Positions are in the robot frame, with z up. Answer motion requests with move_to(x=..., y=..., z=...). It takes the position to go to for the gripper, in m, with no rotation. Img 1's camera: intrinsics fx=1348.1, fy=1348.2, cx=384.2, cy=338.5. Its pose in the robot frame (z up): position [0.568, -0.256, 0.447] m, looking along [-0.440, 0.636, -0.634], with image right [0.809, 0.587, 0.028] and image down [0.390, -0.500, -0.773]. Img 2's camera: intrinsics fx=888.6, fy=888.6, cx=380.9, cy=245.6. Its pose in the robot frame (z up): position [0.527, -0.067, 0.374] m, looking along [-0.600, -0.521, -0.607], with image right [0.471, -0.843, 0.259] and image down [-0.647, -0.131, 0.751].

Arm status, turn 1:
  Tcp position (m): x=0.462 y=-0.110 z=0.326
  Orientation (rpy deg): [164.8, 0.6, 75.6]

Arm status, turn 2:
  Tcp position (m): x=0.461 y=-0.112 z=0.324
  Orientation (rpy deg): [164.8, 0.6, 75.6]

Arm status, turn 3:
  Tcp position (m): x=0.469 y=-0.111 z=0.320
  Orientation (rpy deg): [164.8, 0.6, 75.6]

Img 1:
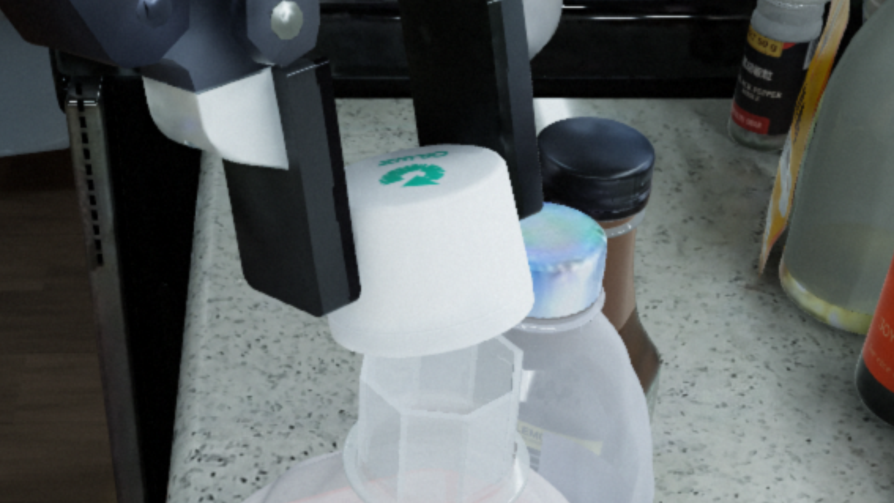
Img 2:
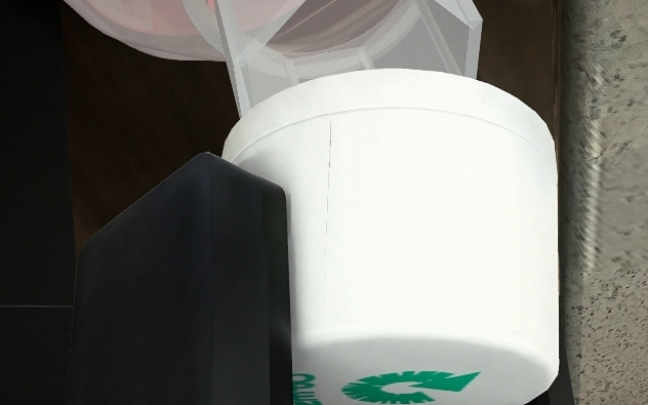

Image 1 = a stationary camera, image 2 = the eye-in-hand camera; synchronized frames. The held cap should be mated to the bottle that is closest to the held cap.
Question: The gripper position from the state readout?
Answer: x=0.469 y=-0.111 z=0.320
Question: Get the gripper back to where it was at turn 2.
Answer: move_to(x=0.461, y=-0.112, z=0.324)
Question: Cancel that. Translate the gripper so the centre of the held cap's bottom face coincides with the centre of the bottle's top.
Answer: move_to(x=0.471, y=-0.110, z=0.310)
